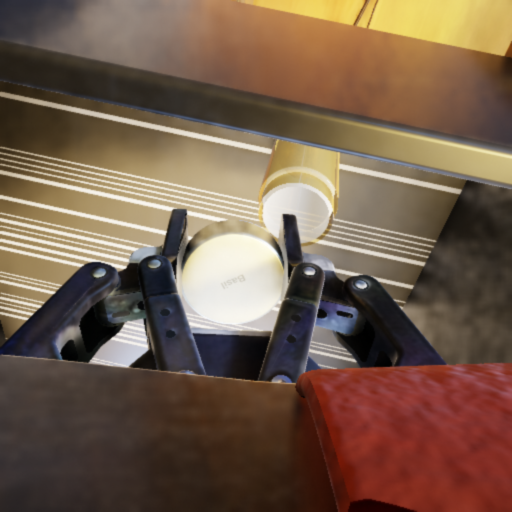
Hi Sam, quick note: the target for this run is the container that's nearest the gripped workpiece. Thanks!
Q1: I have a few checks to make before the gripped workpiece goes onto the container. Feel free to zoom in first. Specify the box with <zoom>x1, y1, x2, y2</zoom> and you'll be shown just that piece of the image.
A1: <zoom>130, 100, 420, 390</zoom>
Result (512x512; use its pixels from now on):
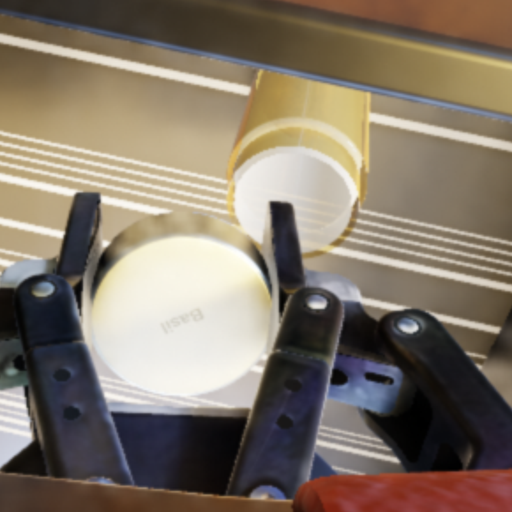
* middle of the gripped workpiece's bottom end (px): x=181, y=293
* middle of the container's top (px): x=295, y=185
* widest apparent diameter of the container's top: 138 px
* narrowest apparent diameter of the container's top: 118 px
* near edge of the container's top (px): x=312, y=124
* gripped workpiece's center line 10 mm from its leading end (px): x=182, y=313
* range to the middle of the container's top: 24.6 cm
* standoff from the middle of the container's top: 60.7 mm
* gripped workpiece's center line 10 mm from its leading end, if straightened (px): x=173, y=319
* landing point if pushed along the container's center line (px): x=220, y=170
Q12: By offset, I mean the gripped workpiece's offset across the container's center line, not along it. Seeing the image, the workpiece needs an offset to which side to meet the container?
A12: The right
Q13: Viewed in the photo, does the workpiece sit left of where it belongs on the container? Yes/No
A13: Yes
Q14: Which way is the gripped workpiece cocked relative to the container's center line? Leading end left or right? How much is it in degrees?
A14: left, 9.9°
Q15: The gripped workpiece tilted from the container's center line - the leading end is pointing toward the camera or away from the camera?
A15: away
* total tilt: 15.5°
